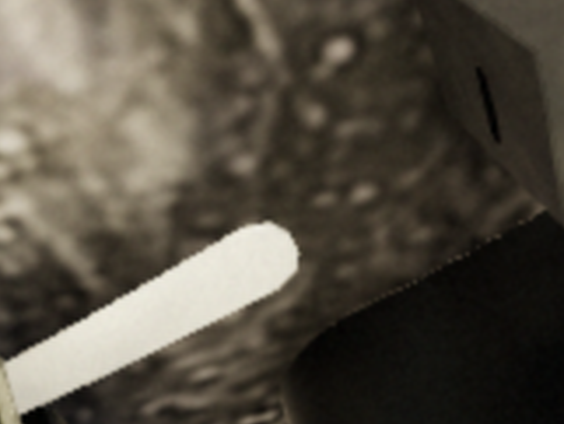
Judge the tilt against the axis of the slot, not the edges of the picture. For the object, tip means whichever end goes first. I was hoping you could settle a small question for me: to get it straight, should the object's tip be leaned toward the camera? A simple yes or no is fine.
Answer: No

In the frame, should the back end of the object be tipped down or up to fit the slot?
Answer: up

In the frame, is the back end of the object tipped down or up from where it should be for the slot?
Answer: down

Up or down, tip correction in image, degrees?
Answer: Down 3°

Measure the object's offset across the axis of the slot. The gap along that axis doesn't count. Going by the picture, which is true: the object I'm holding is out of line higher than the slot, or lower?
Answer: lower
